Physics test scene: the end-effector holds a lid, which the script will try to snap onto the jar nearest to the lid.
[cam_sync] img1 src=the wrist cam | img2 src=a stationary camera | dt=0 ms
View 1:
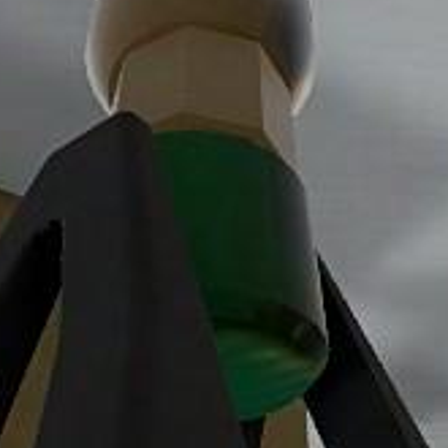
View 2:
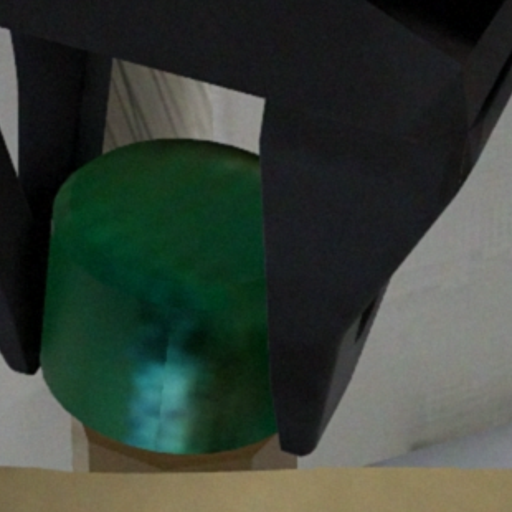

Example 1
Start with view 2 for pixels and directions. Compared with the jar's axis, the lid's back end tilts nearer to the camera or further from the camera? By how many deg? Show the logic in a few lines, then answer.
Leading end at [175, 366]
20 mm back along its center line: [188, 228]
If it were straight, that would be at [173, 224]
The difference has a component of 4.2 px nearer to the camera
At about 5.0 px/mm, that's 4.2 / 5.0 = 0.8 mm
Its back end leans asin(0.8 / 20) = 2° that way, so its leading end points further from the camera
Answer: Nearer, 2°
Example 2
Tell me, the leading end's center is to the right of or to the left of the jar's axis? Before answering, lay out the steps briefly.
Leading end at [175, 366], jar at [183, 400]
Gap along the axis ≈ 5.1 mm
Pushed straight on, it lands at [175, 401]
Its miss has a component of 7.7 px to the left
Scale that way ≈ 8.55 px/mm
Offset = 7.7 / 8.55 = 0.9 mm
Answer: Left
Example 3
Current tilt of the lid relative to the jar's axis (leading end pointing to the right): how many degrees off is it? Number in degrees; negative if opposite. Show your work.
Leading end at [175, 366]
20 mm back along its center line: [188, 228]
If it were straight, that would be at [173, 224]
The difference has a component of 14.6 px to the right
At about 8.85 px/mm, that's 14.6 / 8.85 = 1.6 mm
Its back end leans asin(1.6 / 20) = 5° that way, so its leading end points to the left
Answer: -5
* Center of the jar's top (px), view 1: [195, 190]
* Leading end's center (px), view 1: [188, 216]
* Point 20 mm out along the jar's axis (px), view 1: [190, 314]
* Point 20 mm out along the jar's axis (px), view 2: [181, 260]
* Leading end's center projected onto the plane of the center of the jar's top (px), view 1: [189, 188]
